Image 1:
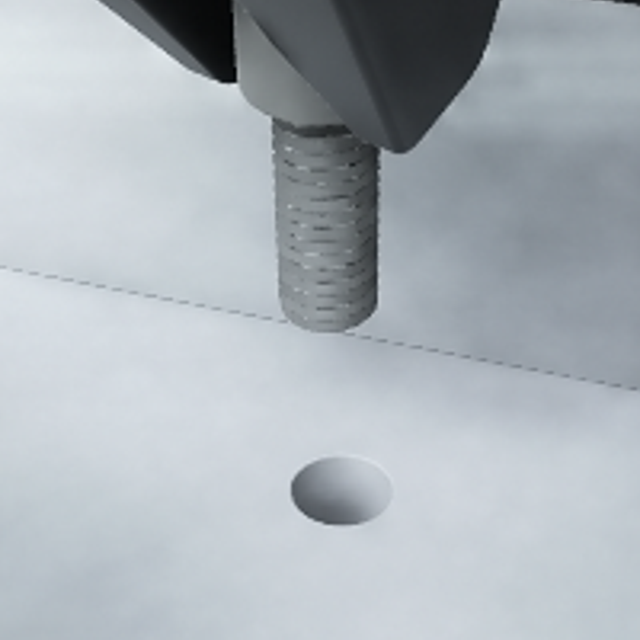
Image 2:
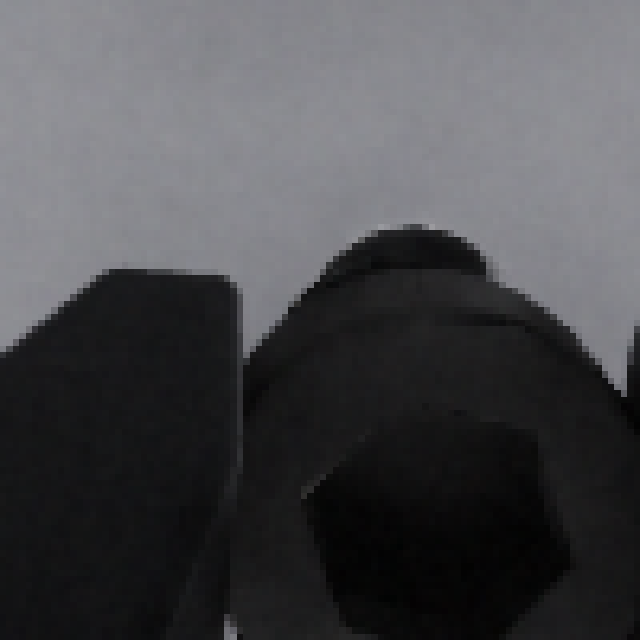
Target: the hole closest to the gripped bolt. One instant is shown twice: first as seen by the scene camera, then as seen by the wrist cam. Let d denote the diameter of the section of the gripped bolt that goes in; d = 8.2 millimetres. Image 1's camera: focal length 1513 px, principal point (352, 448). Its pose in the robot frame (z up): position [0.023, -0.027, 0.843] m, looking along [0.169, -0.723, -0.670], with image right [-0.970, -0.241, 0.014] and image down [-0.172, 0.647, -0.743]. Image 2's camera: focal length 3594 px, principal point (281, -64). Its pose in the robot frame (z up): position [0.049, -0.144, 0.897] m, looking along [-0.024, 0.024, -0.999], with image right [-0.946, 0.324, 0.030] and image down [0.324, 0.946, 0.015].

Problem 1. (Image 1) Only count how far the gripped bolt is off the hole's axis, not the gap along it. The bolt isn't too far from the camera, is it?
Yes, it is.
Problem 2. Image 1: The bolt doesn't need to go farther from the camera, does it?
No, it doesn't.
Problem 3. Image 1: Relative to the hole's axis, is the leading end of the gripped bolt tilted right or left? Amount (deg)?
right, 1 degree
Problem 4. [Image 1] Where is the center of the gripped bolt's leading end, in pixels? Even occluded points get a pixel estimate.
(328, 301)
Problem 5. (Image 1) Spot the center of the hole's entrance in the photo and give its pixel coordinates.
(341, 488)
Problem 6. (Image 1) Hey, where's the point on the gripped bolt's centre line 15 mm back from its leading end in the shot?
(325, 144)
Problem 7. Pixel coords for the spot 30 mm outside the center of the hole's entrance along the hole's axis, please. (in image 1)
(345, 205)
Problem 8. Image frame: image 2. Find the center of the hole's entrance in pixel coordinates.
(411, 335)
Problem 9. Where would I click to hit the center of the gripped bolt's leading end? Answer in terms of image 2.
(382, 370)
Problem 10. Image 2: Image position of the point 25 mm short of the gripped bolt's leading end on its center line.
(429, 508)
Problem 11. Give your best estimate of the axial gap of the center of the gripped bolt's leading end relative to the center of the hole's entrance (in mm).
19.2 mm
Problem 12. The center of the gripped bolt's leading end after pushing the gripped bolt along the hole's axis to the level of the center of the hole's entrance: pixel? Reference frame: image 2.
(355, 307)
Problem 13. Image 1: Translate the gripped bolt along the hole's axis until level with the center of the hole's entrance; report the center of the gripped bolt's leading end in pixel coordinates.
(327, 471)
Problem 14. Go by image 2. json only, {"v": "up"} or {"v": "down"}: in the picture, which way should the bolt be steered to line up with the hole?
{"v": "down"}
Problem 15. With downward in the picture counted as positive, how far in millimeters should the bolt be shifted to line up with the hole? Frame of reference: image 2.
+1.2 mm
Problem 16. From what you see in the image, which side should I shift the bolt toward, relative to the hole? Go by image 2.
The right
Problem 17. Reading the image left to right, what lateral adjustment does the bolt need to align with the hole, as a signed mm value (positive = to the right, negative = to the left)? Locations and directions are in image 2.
+2.3 mm
